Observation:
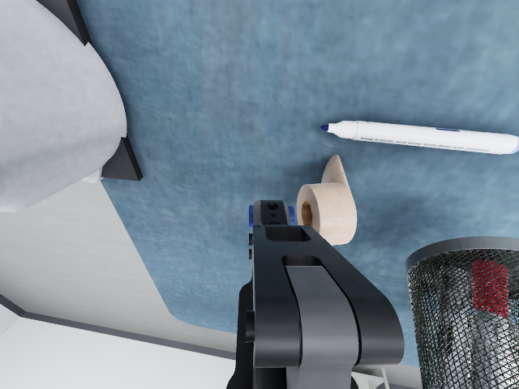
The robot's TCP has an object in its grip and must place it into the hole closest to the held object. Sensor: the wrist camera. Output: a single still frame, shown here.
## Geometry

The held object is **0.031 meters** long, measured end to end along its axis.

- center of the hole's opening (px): [306, 215]
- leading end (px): [292, 216]
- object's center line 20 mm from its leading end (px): [264, 216]
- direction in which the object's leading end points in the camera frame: [1.00, 0.00, 0.05]
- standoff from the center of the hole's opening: 12.0 mm
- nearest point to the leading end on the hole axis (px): [290, 216]
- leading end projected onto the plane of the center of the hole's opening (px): [308, 215]
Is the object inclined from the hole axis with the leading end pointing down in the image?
yes
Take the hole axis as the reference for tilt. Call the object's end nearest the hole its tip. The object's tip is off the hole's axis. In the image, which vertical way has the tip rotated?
Down
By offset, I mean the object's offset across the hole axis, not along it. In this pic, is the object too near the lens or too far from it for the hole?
Too near
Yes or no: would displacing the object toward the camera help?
No
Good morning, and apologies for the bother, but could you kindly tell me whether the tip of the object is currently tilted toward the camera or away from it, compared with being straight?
Toward
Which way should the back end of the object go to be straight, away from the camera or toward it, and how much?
Toward the camera, 5 degrees.
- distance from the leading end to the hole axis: 3.8 mm
